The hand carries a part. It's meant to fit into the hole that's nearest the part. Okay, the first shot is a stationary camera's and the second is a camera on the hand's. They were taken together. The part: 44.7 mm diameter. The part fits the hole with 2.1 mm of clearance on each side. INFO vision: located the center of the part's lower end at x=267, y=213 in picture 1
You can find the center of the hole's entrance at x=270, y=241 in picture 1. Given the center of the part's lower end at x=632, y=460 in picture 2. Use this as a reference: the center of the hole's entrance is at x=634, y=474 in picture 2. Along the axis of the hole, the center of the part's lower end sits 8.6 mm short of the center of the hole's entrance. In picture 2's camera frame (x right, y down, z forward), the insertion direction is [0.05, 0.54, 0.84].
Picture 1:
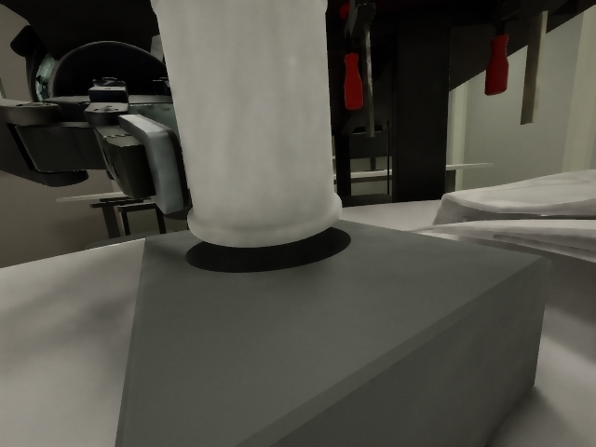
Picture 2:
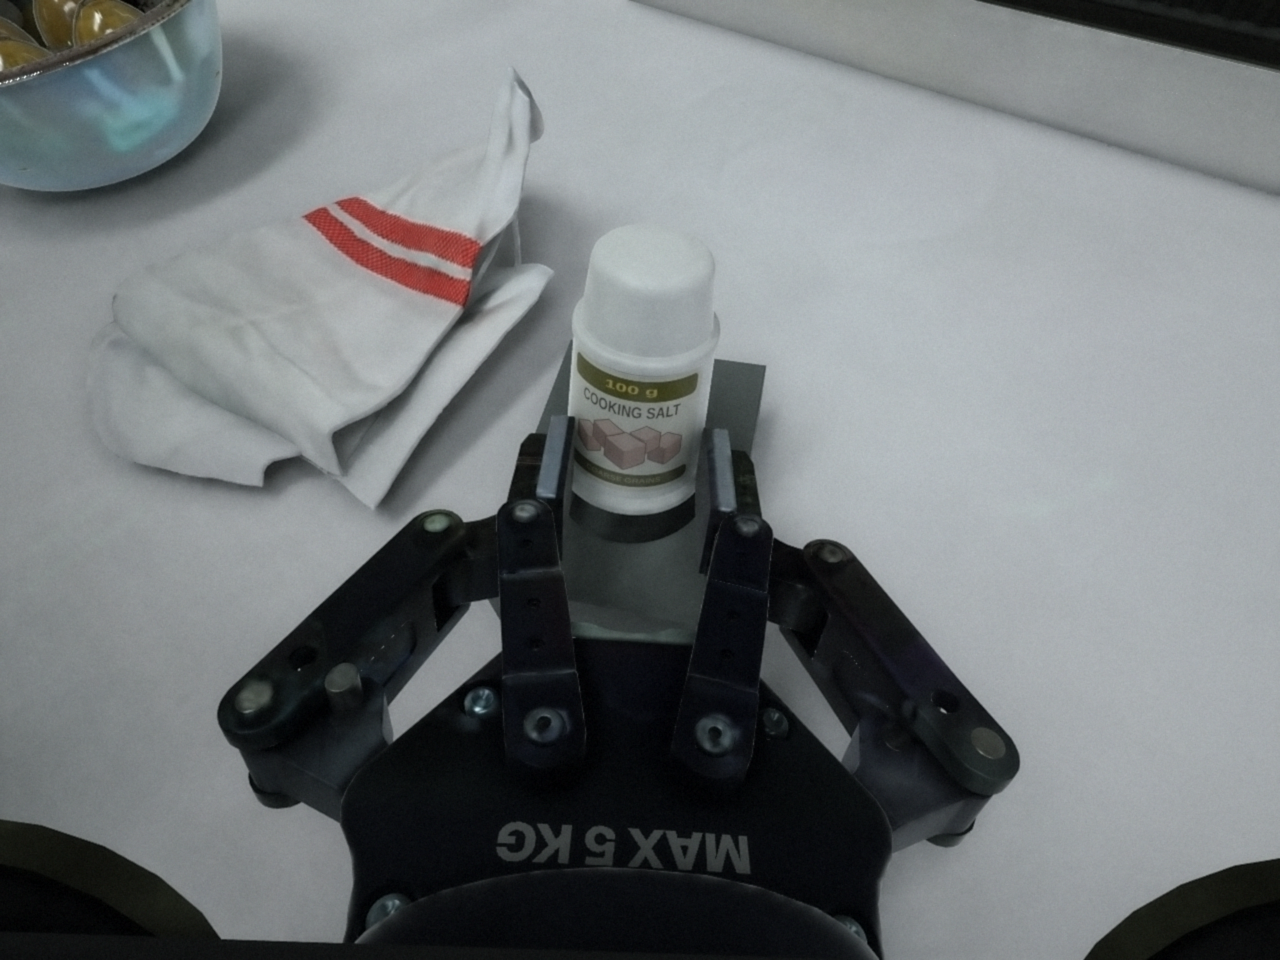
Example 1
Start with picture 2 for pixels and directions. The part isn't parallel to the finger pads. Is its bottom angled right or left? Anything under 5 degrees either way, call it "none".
none
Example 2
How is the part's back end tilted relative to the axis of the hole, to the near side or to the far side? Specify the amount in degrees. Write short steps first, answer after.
Bottom at x=632, y=460
50 mm back along its center line: x=646, y=321
If it were straight, that would be at x=619, y=344
The difference has a component of 23.4 px to the far side
At about 2.91 px/mm, that's 23.4 / 2.91 = 8.0 mm
Its back end leans asin(8.0 / 50) = 9° that way, so its bottom points to the near side
So: 9 degrees to the far side
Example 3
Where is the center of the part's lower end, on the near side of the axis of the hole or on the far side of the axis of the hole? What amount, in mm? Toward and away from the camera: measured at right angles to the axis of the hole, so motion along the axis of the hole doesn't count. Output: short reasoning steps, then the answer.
Picture 2: bottom at x=632, y=460, hole at x=634, y=474
Picture 1: bottom at x=267, y=213, hole at x=270, y=241
Let g be the gap along the axis, d the offset away from picture 2's camera, and s the offset to the right in picture 2
s ≈ -0.3 mm
In picture 2 it looks 4.4 mm out along the axis: 0.55 g + 0.83 d = 4.4
In picture 1 it looks 8.4 mm out along the axis: 0.97 g - 0.19 d - 0.17 s = 8.4
Solving: g = 8.5 mm, d = -0.4 mm
So: 0.4 mm to the near side
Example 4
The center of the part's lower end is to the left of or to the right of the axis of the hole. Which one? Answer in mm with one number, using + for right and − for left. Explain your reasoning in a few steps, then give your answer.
Bottom at x=632, y=460, hole at x=634, y=474
Gap along the axis ≈ 8.6 mm
Pushed straight in, it lands at x=633, y=475
Its miss has a component of 0.9 px left
Scale that way ≈ 3.18 px/mm
Offset = 0.9 / 3.18 = 0.3 mm
So: -0.3
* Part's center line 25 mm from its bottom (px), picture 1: x=257, y=125
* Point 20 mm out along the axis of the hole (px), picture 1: x=263, y=175
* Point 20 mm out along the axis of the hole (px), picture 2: x=630, y=436
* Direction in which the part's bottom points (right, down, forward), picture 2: [-0.08, 0.68, 0.73]
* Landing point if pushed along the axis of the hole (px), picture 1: x=270, y=240
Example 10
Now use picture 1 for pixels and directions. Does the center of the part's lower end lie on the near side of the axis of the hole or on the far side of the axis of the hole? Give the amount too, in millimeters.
0.5 mm to the far side
